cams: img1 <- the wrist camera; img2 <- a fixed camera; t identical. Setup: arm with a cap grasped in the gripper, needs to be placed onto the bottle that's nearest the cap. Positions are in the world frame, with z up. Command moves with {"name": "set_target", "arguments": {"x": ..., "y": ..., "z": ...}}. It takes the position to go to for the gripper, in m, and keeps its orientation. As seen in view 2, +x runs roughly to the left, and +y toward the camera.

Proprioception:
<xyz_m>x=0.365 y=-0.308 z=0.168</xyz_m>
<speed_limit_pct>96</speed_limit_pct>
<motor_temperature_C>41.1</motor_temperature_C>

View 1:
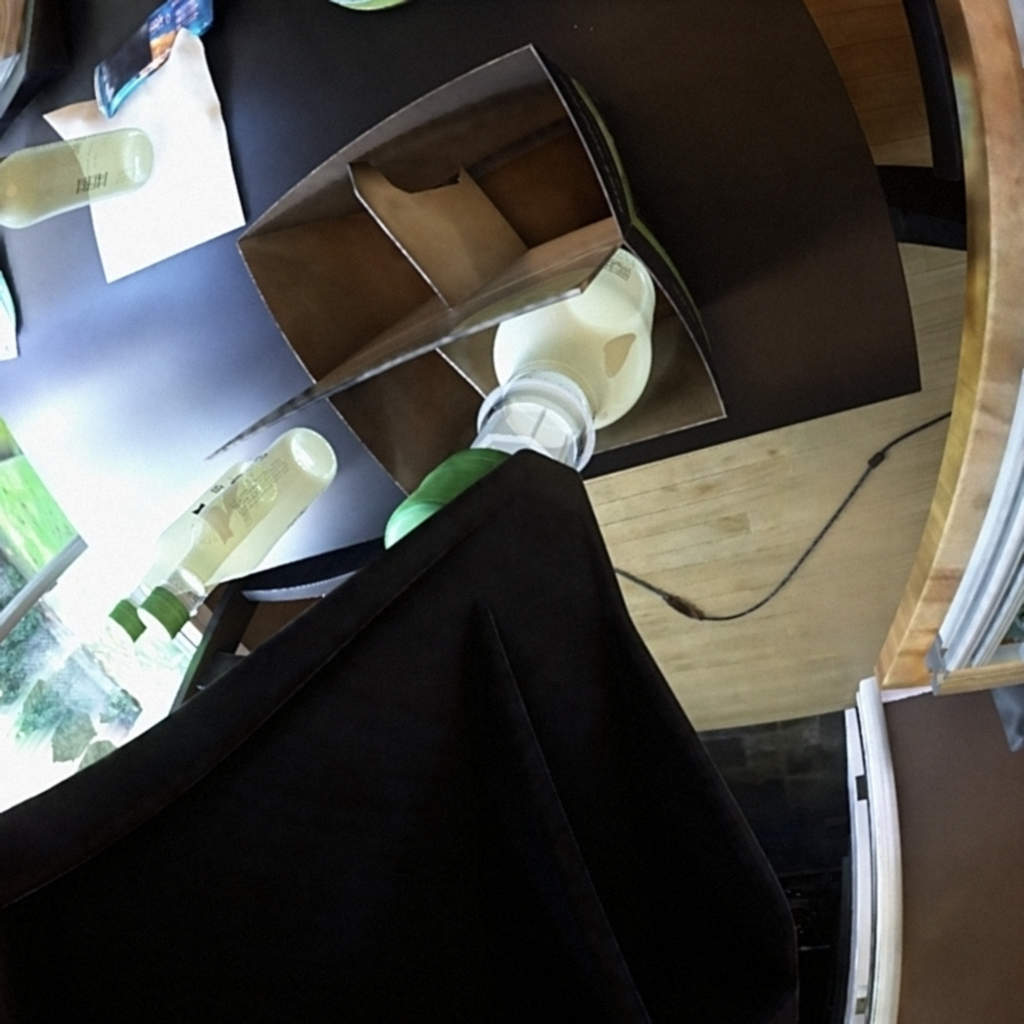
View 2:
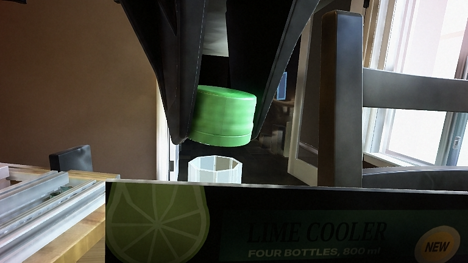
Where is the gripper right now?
x=0.365 y=-0.308 z=0.168
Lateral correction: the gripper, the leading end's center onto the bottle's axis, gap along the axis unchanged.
{"name": "set_target", "arguments": {"x": 0.365, "y": -0.308, "z": 0.168}}
